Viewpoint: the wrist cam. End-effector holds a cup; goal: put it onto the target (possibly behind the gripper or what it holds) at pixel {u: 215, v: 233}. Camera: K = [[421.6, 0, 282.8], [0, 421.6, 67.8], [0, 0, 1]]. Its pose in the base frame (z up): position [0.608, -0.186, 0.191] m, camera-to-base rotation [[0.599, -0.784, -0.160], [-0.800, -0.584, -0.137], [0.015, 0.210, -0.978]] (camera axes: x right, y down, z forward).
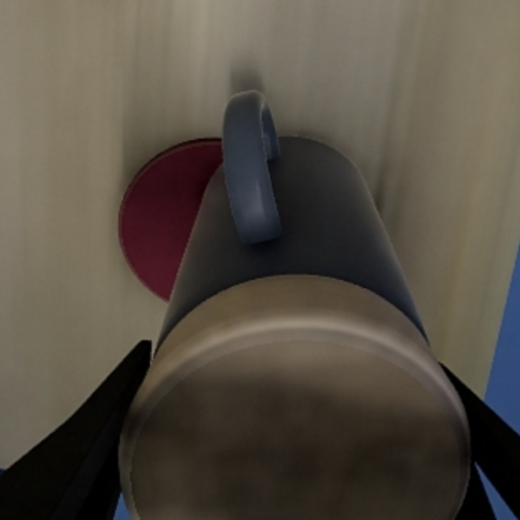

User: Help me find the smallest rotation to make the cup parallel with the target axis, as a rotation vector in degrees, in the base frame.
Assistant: [0, 0, 0]

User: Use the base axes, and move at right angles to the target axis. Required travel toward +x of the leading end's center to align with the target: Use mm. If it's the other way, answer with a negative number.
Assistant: -28.1

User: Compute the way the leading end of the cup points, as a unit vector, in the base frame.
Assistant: [0.00, 0.00, -1.00]

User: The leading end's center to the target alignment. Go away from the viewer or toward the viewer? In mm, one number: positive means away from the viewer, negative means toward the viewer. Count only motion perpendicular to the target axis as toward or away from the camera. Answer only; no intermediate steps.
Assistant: 13.4

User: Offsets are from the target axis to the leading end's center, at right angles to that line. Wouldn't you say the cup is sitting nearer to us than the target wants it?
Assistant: Yes

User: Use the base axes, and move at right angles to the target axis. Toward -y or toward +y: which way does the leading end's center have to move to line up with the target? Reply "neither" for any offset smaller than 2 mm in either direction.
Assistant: +y

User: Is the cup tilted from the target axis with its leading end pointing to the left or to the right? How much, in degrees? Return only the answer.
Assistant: 0°
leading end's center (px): x=286, y=216
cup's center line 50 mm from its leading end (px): x=290, y=294
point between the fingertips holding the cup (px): x=290, y=368
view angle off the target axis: 34°
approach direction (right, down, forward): [-0.01, -0.21, 0.98]
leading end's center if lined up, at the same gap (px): x=215, y=235
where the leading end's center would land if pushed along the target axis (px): x=286, y=213
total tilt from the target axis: 0°
